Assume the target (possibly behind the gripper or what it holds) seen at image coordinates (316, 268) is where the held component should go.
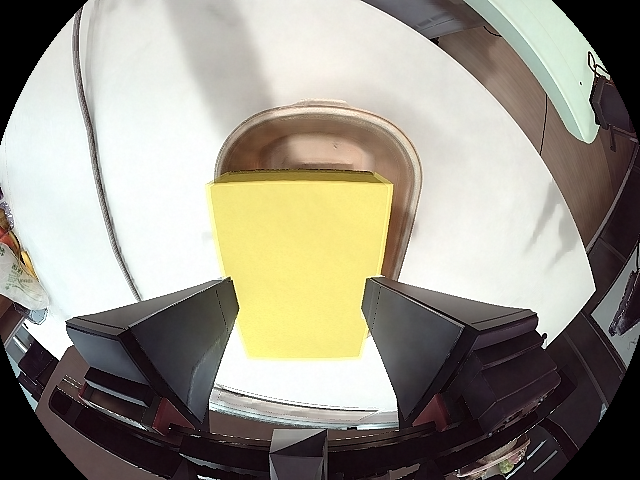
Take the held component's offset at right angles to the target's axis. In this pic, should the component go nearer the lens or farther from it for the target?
Farther

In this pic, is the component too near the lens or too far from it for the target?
Too near

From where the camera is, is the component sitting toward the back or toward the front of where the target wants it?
front

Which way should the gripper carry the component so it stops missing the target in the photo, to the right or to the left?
It should carry it to the right.

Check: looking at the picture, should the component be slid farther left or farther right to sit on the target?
Farther right

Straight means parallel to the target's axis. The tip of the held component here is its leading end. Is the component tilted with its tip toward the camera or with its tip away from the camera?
It's tilted 4.2° with its tip away from the camera.

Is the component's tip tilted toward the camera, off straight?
No.
